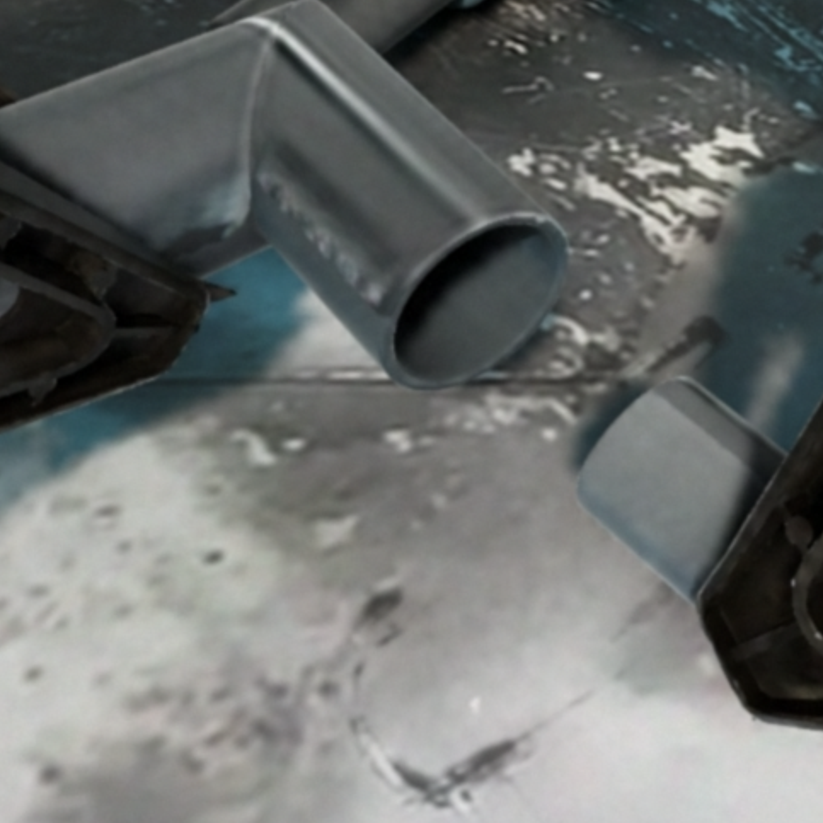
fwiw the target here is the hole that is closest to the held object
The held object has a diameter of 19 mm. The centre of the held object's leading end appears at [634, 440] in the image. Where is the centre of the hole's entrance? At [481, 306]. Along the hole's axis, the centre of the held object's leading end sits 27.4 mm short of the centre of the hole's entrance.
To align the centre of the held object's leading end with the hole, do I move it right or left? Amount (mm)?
Left, 1.9 mm
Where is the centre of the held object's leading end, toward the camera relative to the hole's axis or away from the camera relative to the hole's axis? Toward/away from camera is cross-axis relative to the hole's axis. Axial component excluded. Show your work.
Leading end at [634, 440], hole at [481, 306]
Gap along the axis ≈ 27.4 mm
Pushed straight in, it lands at [490, 293]
Its miss has a component of 2.8 px toward the camera
Scale that way ≈ 4.56 px/mm
Offset = 2.8 / 4.56 = 0.6 mm
=> Toward
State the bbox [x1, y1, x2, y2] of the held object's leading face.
[573, 371, 692, 507]
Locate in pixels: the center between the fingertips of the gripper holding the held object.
[790, 605]
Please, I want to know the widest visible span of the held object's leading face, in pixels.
169 px
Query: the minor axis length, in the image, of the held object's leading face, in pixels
64 px
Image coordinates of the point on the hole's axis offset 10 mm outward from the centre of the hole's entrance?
[530, 357]
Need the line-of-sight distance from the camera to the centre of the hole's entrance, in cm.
14.0 cm
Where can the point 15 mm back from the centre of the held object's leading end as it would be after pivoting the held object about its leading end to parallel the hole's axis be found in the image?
[723, 531]
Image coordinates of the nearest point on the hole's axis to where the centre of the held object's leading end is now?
[624, 453]
